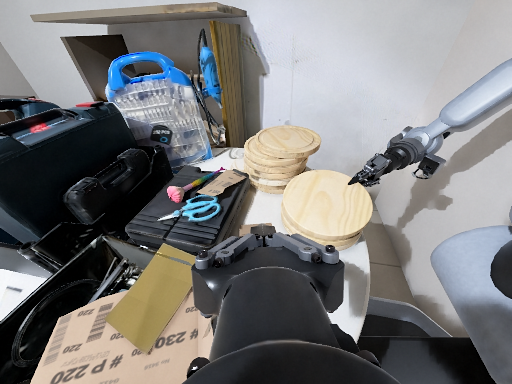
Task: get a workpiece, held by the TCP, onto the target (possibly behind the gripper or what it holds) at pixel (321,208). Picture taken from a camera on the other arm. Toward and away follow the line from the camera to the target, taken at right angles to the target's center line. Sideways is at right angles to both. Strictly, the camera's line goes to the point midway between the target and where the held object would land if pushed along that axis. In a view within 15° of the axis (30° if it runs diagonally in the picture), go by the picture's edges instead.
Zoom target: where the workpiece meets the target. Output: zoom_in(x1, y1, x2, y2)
zoom_in(240, 110, 430, 300)
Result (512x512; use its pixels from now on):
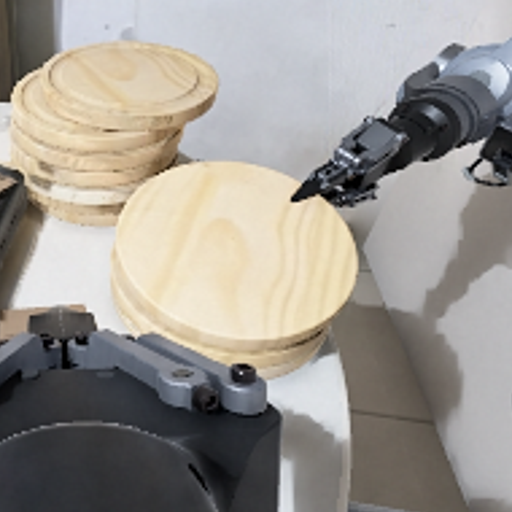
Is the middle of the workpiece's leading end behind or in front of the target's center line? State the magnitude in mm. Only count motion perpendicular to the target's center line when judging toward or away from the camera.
Unclear from this view: somewhere between 12 mm in front and 4 mm behind. I'd look again from closer, or from another side.
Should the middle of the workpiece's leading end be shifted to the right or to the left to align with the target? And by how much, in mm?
Hard to tell from this view: somewhere between 11 mm left and 0 mm. I'd look again from closer, or from another side.
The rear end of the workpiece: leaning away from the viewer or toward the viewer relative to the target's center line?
Toward
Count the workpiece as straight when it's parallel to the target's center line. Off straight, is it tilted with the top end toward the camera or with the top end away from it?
Top toward
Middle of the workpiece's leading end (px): (227, 249)
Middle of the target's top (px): (218, 264)
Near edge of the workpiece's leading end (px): (203, 343)
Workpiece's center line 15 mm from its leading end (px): (230, 239)
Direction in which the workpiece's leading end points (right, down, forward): [0.10, 0.66, 0.74]
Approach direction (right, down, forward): [0.03, 0.77, 0.64]
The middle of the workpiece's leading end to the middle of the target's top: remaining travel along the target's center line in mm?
Unclear from this far: roughly 0 to 44 mm. A closer look would settle it.
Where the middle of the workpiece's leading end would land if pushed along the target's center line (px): (223, 264)
